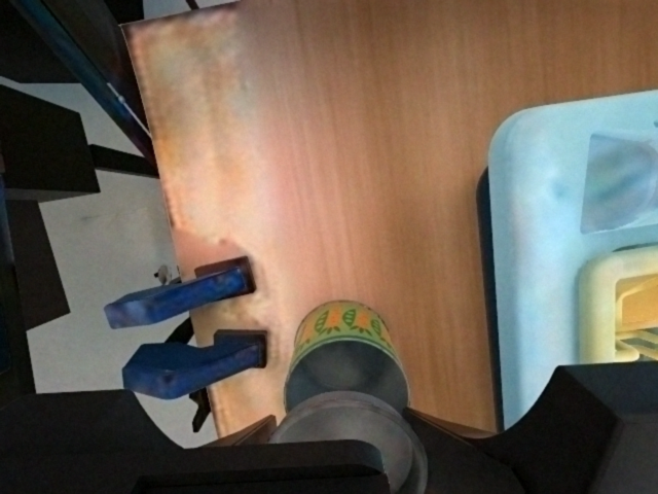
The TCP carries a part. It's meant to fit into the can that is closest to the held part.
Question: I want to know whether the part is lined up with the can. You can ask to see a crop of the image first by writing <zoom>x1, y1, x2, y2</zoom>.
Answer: <zoom>210, 204, 500, 494</zoom>
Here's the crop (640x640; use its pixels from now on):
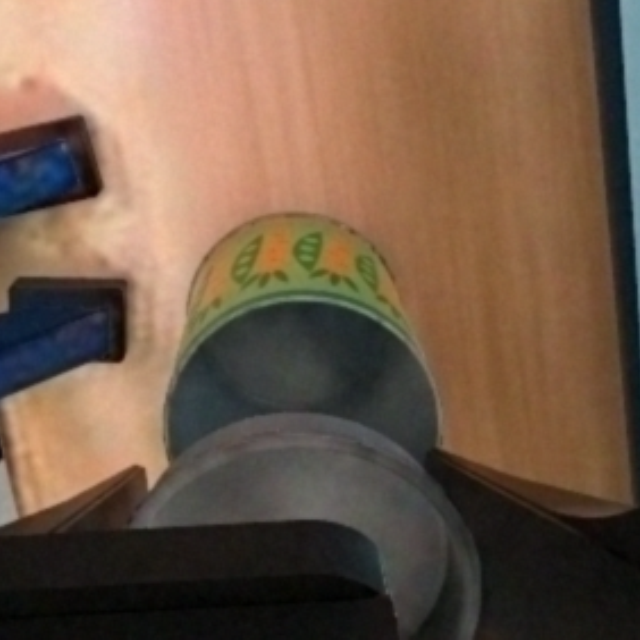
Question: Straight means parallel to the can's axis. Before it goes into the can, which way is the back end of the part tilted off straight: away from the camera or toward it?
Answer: The back end is tilted 3° away from the camera.
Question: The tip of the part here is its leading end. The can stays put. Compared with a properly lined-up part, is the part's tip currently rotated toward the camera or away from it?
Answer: The tip is rotated 3° toward the camera.
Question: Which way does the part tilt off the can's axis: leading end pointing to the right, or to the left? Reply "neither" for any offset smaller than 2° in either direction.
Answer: neither
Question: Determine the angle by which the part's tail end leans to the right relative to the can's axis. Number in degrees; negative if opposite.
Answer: 1
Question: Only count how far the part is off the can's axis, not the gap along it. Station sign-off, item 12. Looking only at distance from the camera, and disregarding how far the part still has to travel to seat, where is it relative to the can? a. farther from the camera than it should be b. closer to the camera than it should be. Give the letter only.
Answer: a
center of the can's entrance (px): (302,428)
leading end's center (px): (293,550)
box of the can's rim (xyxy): [170, 303, 435, 546]
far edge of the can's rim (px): (309,548)
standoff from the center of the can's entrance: 25 mm
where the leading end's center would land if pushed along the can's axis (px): (289,457)
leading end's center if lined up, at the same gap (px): (309,515)
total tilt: 3°
